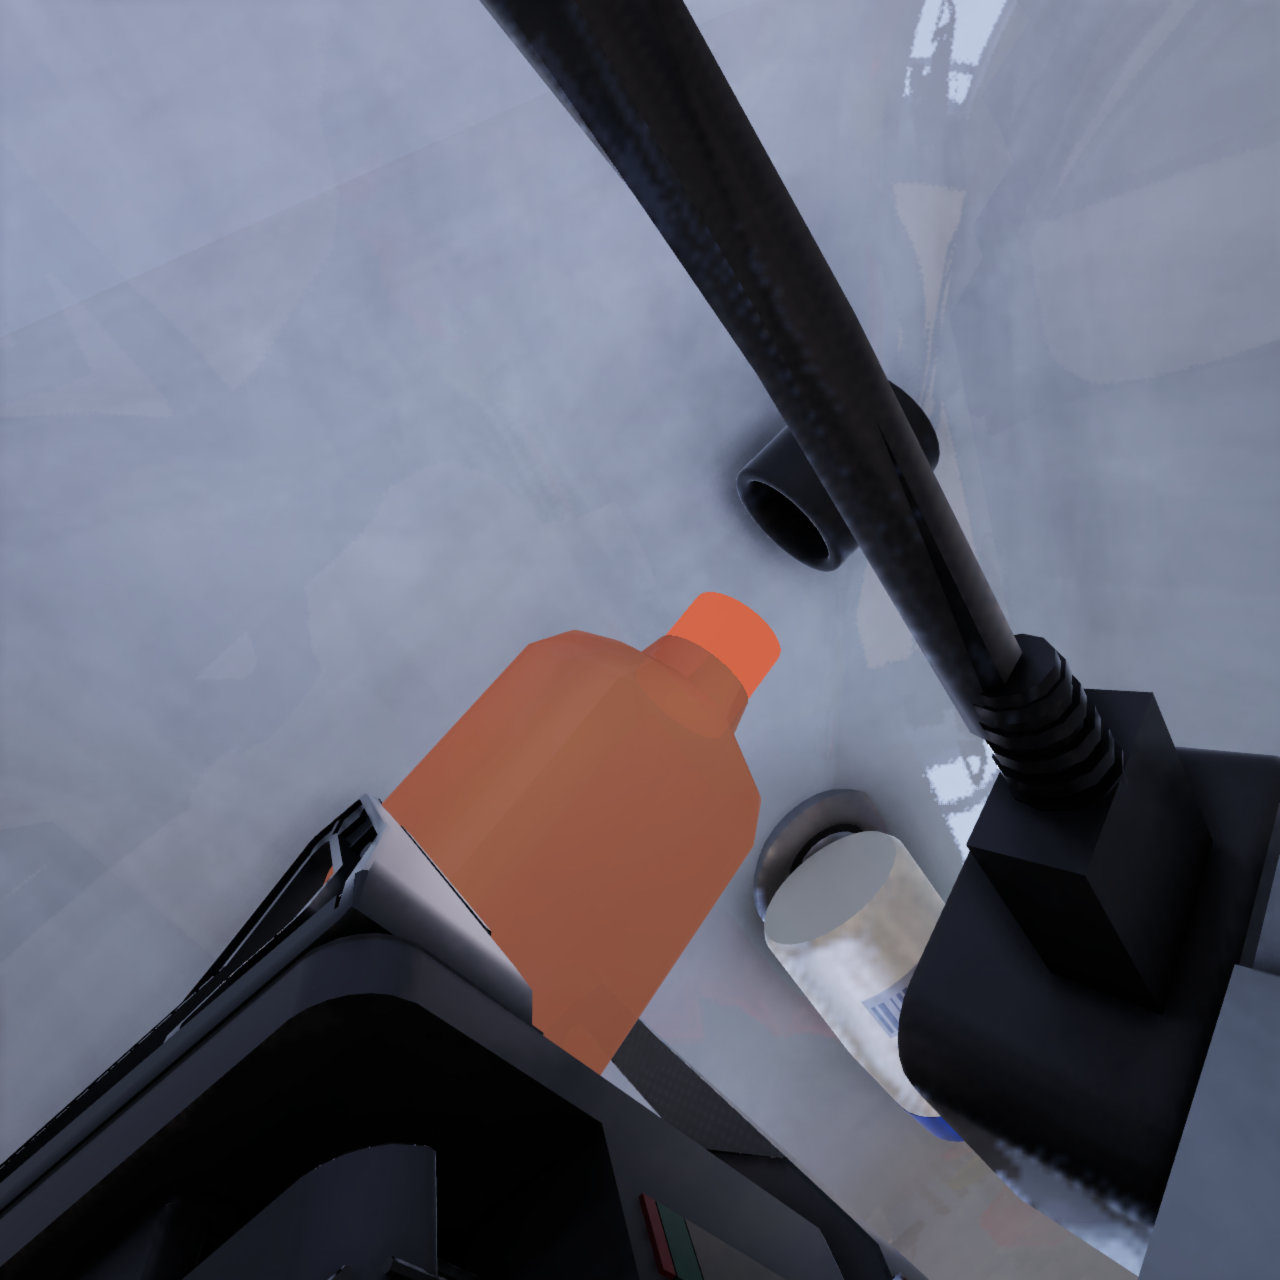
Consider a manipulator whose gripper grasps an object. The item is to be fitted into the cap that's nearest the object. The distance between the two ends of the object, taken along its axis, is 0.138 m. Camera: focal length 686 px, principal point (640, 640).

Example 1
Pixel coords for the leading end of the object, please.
(737, 628)
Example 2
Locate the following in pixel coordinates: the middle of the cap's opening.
(784, 524)
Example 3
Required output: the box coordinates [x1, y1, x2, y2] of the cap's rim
[744, 482, 826, 564]
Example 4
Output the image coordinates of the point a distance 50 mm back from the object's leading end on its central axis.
(599, 803)
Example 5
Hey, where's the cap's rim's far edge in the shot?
(772, 537)
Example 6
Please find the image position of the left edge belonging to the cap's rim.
(744, 486)
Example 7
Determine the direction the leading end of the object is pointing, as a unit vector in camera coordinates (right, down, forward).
[0.60, -0.72, 0.35]
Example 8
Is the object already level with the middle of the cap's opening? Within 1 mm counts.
No
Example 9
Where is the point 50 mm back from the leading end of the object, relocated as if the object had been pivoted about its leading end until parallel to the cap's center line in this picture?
(580, 786)
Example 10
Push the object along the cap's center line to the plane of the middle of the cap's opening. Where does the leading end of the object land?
(808, 556)
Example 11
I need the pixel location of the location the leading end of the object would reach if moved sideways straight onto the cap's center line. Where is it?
(711, 597)
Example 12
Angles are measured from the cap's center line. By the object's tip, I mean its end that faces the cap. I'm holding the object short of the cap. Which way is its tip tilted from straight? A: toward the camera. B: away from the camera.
B
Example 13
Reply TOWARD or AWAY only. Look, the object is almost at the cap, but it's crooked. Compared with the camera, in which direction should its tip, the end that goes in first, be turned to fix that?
TOWARD
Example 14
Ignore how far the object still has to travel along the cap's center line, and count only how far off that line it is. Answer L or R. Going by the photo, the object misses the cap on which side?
R
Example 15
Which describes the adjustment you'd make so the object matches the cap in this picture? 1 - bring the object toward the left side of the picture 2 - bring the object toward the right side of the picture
1
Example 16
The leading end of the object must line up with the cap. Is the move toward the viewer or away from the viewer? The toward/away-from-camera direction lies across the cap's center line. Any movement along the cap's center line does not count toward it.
Toward
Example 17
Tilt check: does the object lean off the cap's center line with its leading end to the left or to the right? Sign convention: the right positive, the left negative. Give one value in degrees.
-6
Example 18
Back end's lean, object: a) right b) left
a
